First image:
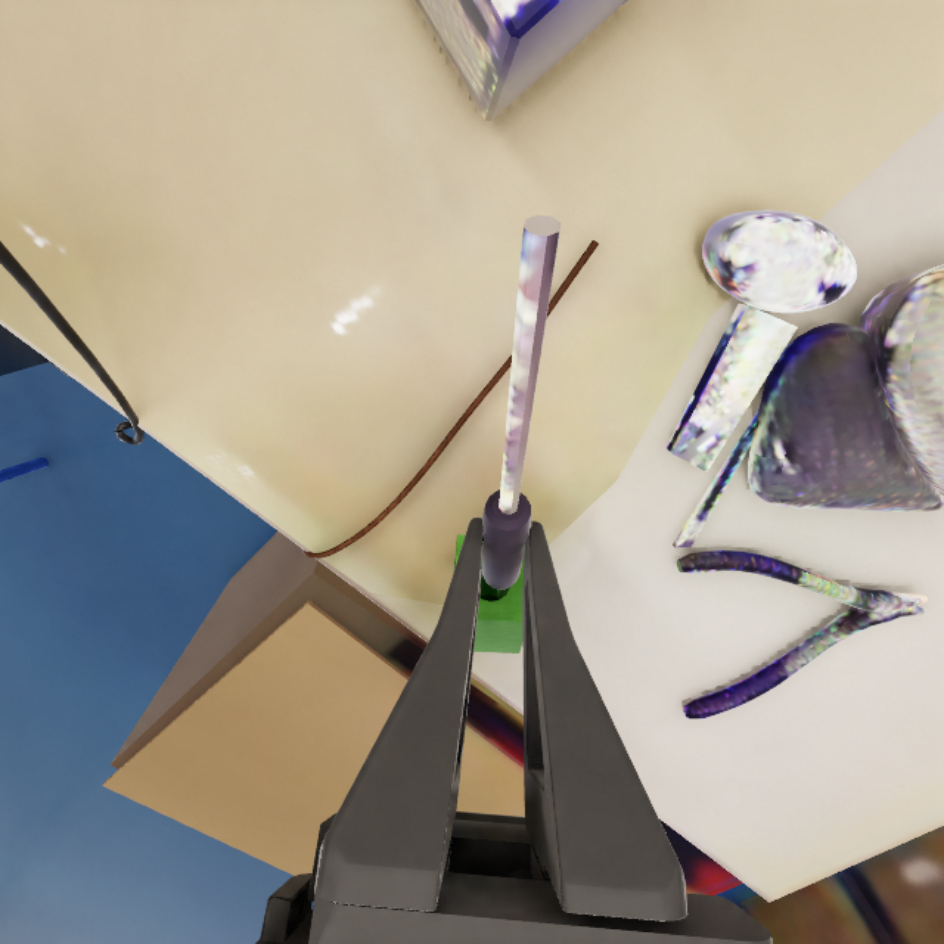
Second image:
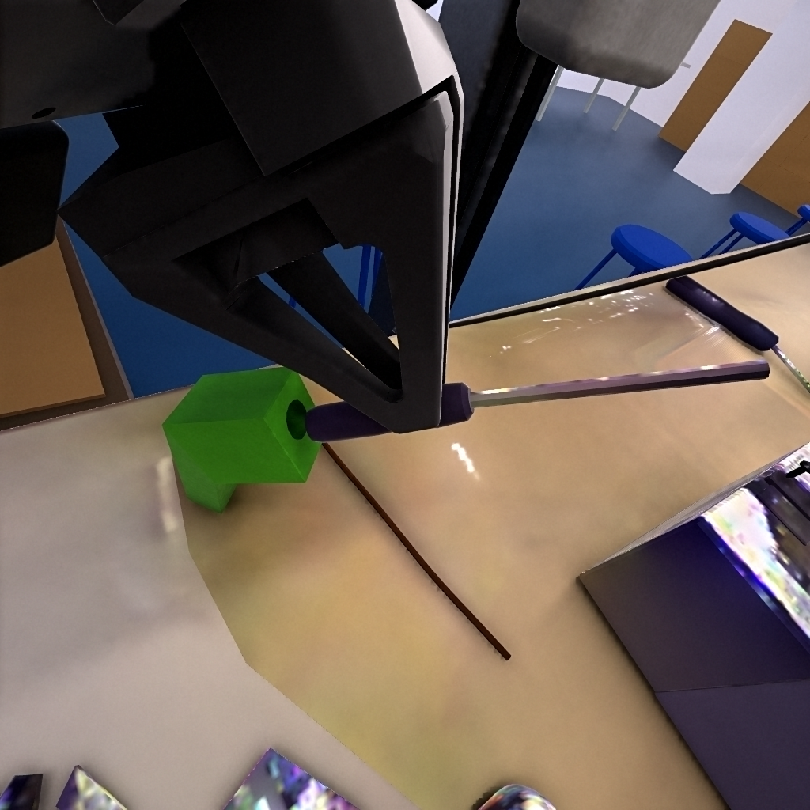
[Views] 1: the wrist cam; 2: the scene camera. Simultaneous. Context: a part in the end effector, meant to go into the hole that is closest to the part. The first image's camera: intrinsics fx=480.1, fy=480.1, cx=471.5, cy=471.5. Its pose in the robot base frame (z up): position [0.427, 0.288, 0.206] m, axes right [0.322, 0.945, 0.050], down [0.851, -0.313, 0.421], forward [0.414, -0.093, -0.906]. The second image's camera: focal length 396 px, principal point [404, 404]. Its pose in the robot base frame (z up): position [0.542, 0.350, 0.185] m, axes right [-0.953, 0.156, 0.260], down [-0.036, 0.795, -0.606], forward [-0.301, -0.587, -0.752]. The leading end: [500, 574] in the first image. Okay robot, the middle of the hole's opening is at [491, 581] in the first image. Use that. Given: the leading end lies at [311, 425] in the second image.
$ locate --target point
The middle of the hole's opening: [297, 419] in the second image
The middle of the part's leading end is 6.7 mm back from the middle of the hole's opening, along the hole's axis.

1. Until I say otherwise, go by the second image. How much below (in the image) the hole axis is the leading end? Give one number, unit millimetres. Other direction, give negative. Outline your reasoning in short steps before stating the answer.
Leading end at [311, 425], hole at [297, 419]
Gap along the axis ≈ 6.7 mm
Pushed straight in, it lands at [294, 426]
Its miss has a component of 6.3 px toward the bottom of the picture
Scale that way ≈ 2.82 px/mm
Offset = 6.3 / 2.82 = 2.2 mm
Answer: 2.2
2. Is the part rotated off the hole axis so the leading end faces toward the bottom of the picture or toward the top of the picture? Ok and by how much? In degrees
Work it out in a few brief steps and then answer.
Leading end at [311, 425]
50 mm back along its center line: [452, 405]
If it were straight, that would be at [455, 417]
The difference has a component of 11.4 px toward the top of the picture
At about 3.22 px/mm, that's 11.4 / 3.22 = 3.5 mm
Its tail end leans asin(3.5 / 50) = 4° that way, so its leading end points toward the bottom of the picture
Answer: down, 4°
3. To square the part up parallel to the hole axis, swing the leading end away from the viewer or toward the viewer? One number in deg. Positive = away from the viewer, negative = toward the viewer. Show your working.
If it were straight, the part would be seen about 61° from end-on
It's seen about 58° from end-on
Its tail end leans 61 - 58 = 3° toward the viewer, so its leading end points away from the viewer
Answer: -3
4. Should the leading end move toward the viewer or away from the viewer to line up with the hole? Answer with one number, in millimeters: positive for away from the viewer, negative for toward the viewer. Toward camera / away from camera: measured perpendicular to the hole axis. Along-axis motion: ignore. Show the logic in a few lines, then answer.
The second image: leading end at [311, 425], hole at [297, 419]
The first image: leading end at [500, 574], hole at [491, 581]
Let g be the gap along the axis, d the offset away from the second image's camera, and s the offset downward in the second image
s ≈ 2.2 mm
In the second image it looks 4.6 mm out along the axis: 0.86 g + 0.51 d = 4.6
In the first image it looks 3.0 mm across the axis (right is positive): -0.76 d + 0.65 s = 3.0
Solving: g = 6.6 mm, d = -2.1 mm
Answer: 2.1
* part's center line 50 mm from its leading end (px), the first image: [507, 512]
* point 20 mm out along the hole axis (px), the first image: [492, 557]
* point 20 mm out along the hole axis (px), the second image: [349, 416]
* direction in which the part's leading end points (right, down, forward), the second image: [-0.94, 0.14, 0.32]
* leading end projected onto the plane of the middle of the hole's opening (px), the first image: [499, 581]
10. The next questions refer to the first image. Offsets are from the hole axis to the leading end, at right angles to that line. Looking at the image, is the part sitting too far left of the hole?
No
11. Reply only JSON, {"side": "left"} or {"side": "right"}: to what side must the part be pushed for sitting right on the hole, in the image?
{"side": "left"}
